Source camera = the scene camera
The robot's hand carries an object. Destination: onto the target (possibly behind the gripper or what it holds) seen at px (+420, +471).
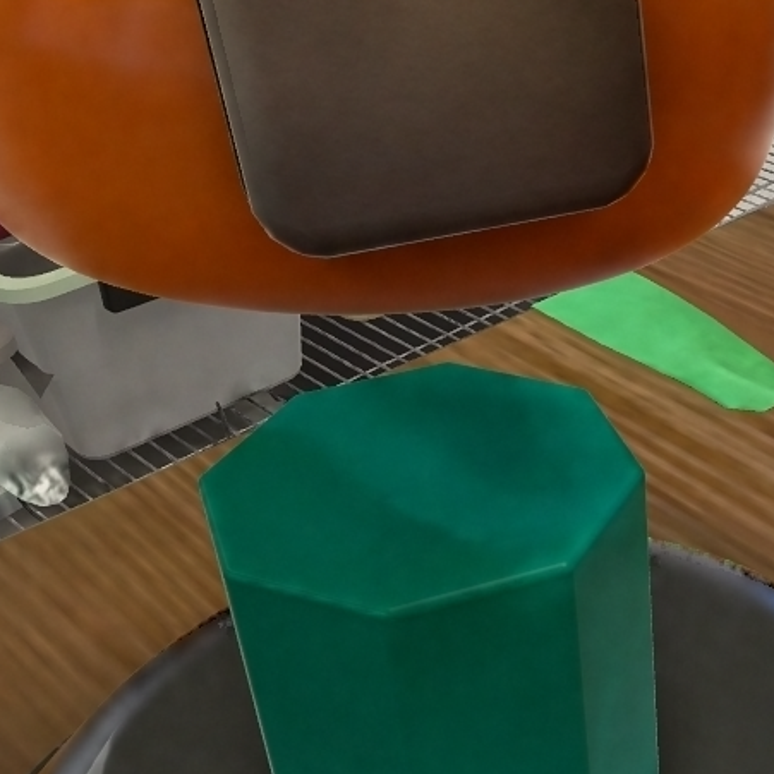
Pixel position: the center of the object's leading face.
(397, 190)
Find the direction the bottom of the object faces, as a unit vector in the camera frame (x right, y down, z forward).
[0.01, 0.86, 0.52]
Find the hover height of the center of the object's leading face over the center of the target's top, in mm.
28.4
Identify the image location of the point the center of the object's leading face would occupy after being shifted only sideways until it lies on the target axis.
(375, 170)
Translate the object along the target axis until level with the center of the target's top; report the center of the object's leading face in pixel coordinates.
(440, 496)
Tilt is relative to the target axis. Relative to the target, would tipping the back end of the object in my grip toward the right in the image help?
No
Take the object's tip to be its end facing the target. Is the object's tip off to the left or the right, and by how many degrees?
The left, 2°
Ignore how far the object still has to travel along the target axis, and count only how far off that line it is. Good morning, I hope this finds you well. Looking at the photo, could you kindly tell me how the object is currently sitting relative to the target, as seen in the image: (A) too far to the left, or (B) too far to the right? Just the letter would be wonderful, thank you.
B
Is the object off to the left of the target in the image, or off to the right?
It's off to the right.
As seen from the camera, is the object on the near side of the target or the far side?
near
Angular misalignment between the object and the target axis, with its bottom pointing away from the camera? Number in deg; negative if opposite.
-5
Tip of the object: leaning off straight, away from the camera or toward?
Toward
